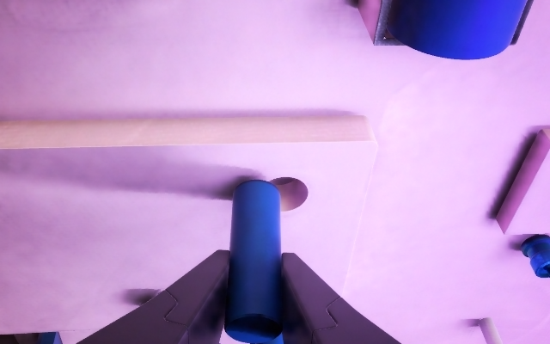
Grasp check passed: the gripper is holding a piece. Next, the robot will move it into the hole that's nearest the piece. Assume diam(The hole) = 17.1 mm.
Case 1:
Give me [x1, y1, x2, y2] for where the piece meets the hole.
[110, 84, 370, 344]
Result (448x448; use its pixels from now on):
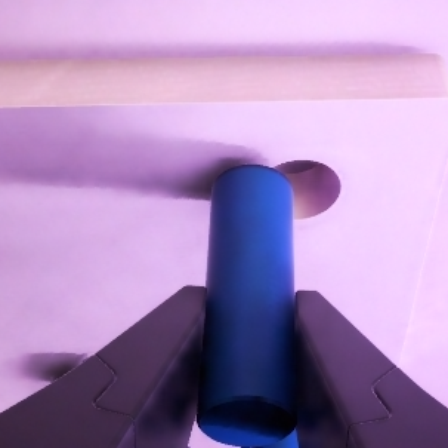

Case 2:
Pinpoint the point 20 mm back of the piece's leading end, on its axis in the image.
(250, 273)

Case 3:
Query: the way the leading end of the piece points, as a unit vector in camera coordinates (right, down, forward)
[-0.01, -0.71, 0.71]

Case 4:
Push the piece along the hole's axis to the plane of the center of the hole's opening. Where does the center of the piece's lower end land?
(251, 177)

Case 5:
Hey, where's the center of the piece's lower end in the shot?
(252, 190)

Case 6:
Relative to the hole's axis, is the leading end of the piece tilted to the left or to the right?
Right

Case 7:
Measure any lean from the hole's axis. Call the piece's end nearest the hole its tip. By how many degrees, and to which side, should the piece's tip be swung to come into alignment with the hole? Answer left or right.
5 degrees, left

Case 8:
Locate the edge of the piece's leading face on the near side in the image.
(248, 162)

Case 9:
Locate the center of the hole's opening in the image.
(298, 191)

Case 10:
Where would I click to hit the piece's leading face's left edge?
(211, 192)

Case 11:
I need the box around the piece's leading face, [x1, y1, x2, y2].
[211, 162, 292, 217]

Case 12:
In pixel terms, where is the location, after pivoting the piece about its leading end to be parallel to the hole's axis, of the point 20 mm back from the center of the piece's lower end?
(259, 270)

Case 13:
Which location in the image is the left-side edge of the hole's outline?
(255, 196)

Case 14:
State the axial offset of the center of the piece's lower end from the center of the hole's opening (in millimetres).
4

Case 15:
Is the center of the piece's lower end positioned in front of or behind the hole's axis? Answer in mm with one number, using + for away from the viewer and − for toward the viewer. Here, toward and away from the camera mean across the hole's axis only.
-5

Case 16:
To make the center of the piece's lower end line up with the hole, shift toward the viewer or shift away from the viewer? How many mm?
5 mm away

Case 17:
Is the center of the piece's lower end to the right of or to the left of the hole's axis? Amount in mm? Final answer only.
9 mm left

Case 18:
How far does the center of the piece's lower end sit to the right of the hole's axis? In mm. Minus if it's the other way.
-9
